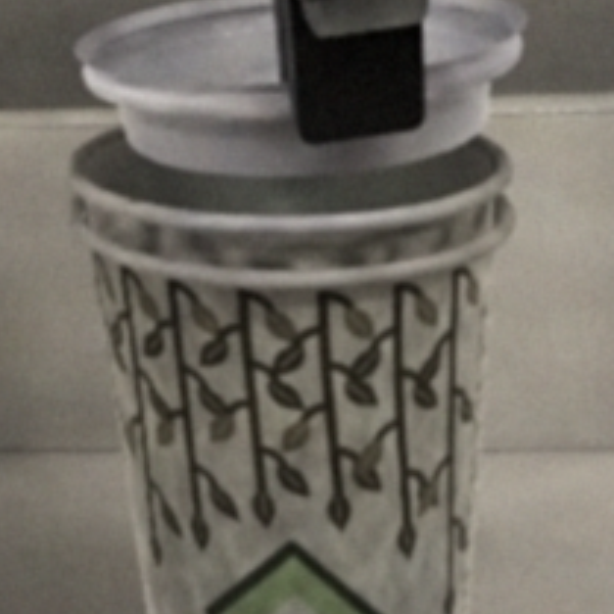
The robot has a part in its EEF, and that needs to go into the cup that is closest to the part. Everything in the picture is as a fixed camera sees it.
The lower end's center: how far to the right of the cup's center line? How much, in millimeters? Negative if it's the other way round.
+4.2
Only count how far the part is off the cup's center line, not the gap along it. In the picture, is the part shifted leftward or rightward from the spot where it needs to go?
It's shifted rightward.
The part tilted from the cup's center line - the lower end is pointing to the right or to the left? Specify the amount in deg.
right, 3°
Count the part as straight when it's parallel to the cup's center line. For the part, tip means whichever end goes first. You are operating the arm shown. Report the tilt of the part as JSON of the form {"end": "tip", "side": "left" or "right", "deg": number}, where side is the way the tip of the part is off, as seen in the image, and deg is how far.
{"end": "tip", "side": "right", "deg": 3}
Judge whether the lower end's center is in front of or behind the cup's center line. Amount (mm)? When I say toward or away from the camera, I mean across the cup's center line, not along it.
Unclear from this view: somewhere between 3.0 mm behind and 13.0 mm behind. I'd look again from closer, or from another side.
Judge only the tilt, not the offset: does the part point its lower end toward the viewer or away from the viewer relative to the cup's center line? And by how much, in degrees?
away, 2°
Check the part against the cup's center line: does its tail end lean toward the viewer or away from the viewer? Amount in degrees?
toward, 2°
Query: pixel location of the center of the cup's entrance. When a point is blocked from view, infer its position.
[282, 154]
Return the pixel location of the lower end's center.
[301, 122]
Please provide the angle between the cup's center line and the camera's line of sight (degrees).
75°
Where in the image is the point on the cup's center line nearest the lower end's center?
[281, 128]
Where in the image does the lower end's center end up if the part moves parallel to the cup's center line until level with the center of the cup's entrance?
[302, 147]
